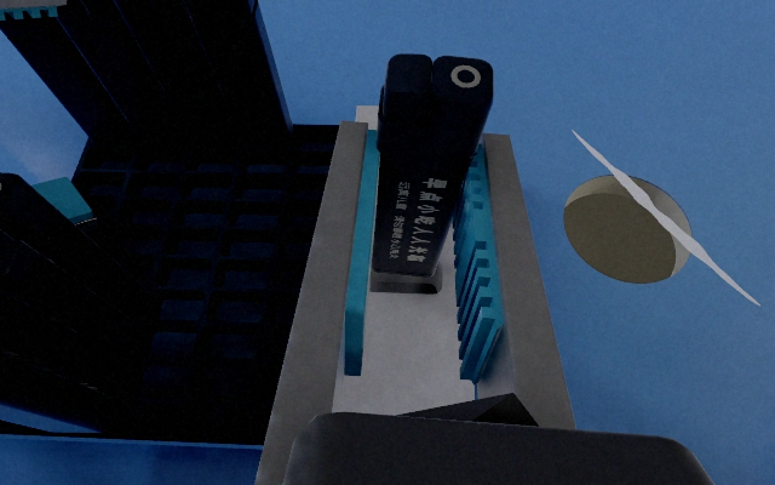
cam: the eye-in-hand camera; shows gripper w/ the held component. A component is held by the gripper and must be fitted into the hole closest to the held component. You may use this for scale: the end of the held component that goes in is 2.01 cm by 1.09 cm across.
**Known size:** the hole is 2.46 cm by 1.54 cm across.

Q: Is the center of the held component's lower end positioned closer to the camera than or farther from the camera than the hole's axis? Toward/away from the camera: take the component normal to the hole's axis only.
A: Farther

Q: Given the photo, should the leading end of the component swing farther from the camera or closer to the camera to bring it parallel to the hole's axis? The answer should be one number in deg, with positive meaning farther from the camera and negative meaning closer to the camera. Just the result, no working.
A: -1

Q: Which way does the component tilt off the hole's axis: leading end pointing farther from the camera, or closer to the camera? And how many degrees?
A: Farther, 1°

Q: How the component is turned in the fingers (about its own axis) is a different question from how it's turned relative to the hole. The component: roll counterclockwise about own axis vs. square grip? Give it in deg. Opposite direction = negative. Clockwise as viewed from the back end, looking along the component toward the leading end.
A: -1

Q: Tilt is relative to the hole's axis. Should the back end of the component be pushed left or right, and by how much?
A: Left, 4°

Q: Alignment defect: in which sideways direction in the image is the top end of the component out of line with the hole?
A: Right

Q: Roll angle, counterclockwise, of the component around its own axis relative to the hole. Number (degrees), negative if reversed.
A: -2

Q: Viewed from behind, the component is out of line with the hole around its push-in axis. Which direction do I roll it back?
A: Counterclockwise
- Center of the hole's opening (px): (403, 270)
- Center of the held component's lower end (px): (402, 259)
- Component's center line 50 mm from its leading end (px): (420, 167)
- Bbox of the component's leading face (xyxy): [368, 240, 435, 279]
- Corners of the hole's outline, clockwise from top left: (366, 247), (442, 250), (442, 294), (362, 291)
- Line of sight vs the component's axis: 25°
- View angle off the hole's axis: 25°
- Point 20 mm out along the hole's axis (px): (403, 240)
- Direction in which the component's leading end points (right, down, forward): [-0.05, 0.44, 0.89]
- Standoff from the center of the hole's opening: 3.4 mm
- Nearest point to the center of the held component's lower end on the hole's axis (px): (403, 266)
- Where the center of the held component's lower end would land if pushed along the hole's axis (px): (402, 264)
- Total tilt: 5°
